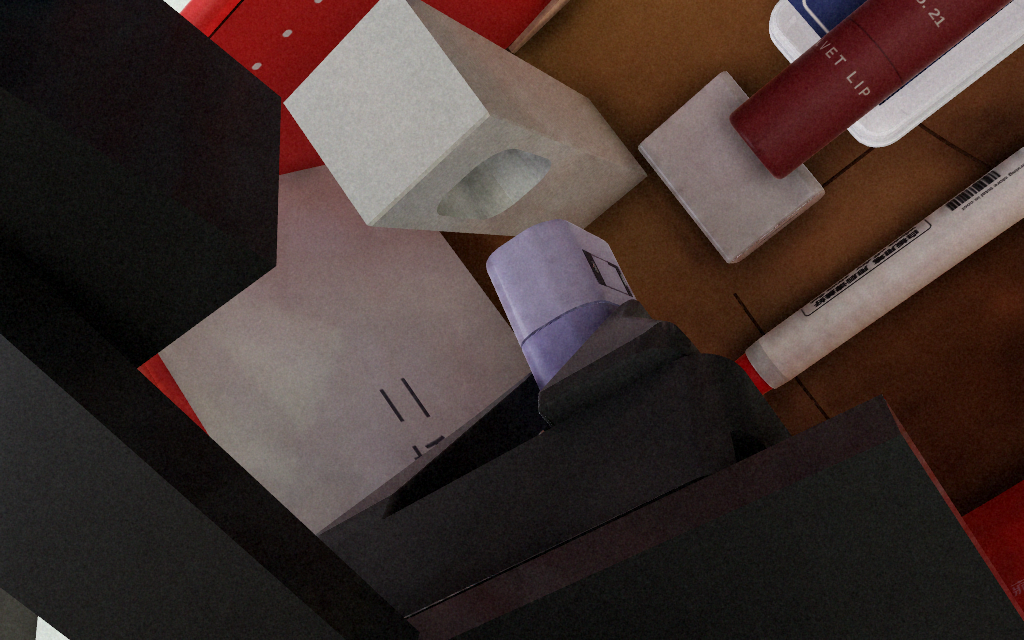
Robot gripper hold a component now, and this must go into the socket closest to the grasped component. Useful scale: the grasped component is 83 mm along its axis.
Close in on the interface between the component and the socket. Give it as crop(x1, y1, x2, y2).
crop(330, 60, 670, 400)
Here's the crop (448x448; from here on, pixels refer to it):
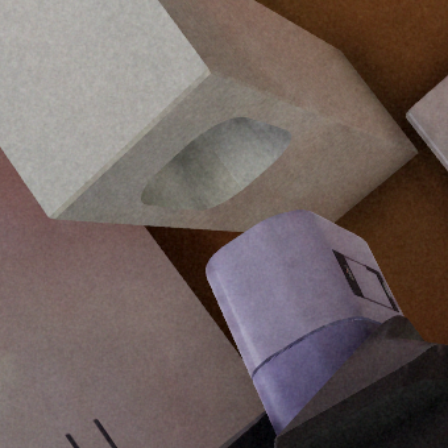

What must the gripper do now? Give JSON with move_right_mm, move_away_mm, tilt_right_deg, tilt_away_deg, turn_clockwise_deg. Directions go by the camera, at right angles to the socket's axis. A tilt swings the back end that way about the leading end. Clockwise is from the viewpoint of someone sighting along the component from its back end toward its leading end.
{"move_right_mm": -0.4, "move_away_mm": -0.1, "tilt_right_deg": 10, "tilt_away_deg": 10, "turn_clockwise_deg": 0}

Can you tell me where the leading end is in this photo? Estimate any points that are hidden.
(287, 255)

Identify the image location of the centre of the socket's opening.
(220, 166)

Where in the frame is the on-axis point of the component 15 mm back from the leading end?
(323, 331)

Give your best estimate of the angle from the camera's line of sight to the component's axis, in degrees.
67.7

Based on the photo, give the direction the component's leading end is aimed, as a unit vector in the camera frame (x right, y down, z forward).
[-0.38, -0.86, 0.33]

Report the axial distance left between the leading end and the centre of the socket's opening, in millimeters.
19.7

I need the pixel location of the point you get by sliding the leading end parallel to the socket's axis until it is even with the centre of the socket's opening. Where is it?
(222, 165)

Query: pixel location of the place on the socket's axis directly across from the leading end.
(285, 256)
